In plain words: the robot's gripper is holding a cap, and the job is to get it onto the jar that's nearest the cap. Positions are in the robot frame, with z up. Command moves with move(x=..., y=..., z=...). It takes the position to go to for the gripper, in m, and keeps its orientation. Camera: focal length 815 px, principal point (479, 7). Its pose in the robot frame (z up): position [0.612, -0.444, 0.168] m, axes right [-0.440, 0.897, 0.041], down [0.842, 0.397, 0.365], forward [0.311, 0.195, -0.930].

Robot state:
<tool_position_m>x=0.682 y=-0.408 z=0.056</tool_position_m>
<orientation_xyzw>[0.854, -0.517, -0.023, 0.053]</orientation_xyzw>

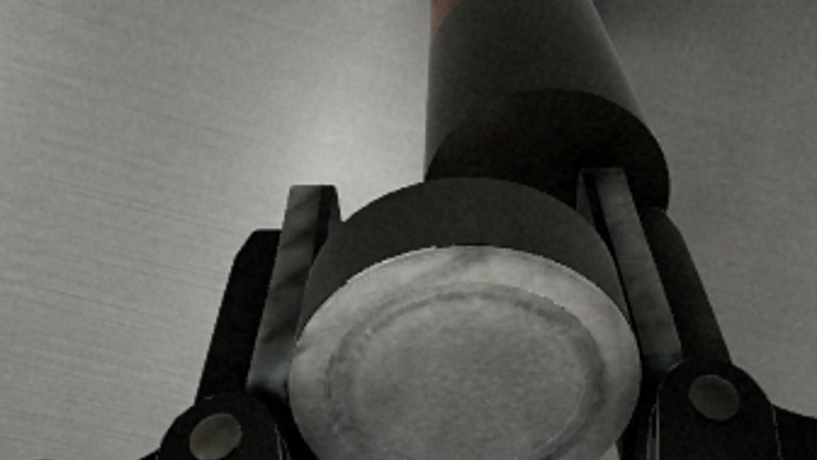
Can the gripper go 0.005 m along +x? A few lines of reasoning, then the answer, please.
Now at x=0.682 y=-0.408 z=0.056
Move by x=0.005 y=0.000 z=0.000
x: 0.682 + 0.005 = 0.687
y: -0.408 + 0.000 = -0.408
z: 0.056 + 0.000 = 0.056
=> move(x=0.687, y=-0.408, z=0.056)
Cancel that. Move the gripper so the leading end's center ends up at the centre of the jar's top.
move(x=0.678, y=-0.394, z=0.029)
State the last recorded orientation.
[0.854, -0.517, -0.023, 0.053]
